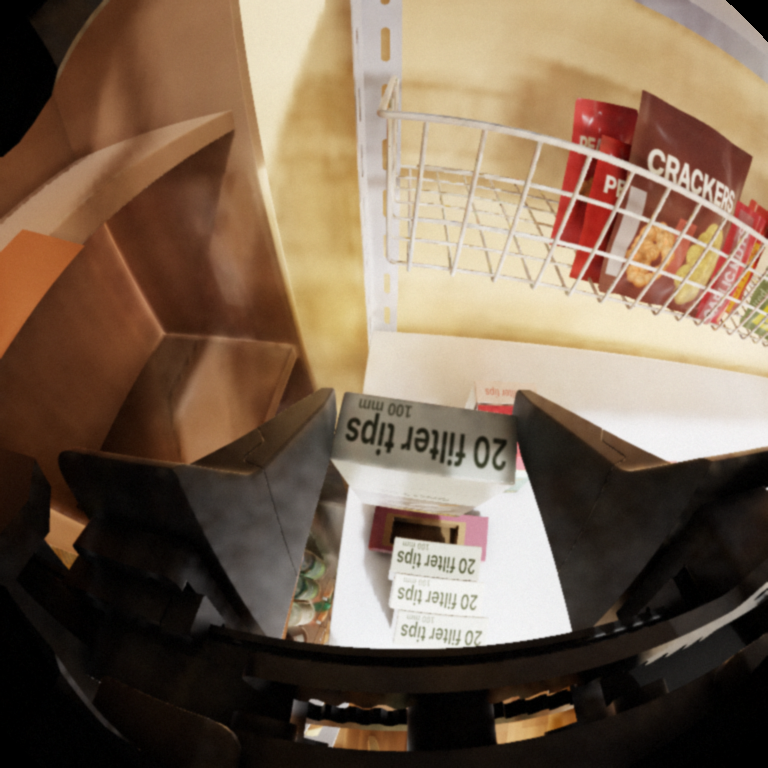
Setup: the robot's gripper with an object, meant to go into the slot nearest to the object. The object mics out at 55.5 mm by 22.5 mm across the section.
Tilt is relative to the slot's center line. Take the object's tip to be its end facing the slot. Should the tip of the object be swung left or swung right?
It should be swung left.
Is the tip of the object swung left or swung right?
It's swung right.
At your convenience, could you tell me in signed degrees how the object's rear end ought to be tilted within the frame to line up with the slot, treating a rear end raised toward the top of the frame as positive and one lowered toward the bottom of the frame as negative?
+8°
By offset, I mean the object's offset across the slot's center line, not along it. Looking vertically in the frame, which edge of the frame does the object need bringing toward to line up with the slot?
The bottom edge
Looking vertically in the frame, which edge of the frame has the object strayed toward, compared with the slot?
The top edge
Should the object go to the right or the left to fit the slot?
It should go to the right.
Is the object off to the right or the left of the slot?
It's off to the left.
